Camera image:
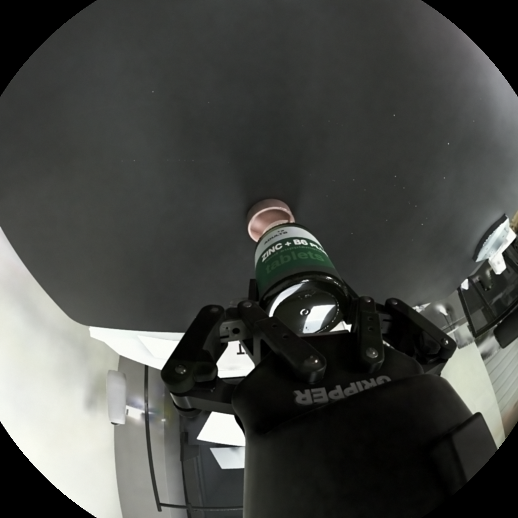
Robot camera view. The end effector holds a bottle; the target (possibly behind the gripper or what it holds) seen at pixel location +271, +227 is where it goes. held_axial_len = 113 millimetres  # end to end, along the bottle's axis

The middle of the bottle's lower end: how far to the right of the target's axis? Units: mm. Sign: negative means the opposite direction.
7.5
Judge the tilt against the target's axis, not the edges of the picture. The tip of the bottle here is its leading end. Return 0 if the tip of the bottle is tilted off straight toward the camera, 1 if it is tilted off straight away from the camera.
1
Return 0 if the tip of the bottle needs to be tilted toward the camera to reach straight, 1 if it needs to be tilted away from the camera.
0
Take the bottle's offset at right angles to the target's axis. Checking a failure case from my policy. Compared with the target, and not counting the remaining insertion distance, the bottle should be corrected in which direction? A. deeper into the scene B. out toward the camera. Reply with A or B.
B
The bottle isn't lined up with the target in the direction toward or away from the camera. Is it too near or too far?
Too far
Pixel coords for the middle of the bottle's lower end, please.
[283, 240]
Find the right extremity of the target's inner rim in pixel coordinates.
[292, 220]
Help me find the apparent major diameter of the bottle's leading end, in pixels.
43
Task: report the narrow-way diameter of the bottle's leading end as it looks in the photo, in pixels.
38
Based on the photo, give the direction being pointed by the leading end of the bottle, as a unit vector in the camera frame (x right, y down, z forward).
[-0.04, -0.51, 0.86]
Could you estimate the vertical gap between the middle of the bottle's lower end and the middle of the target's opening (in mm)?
15.0
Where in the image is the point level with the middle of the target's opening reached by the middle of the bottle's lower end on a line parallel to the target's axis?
[280, 231]
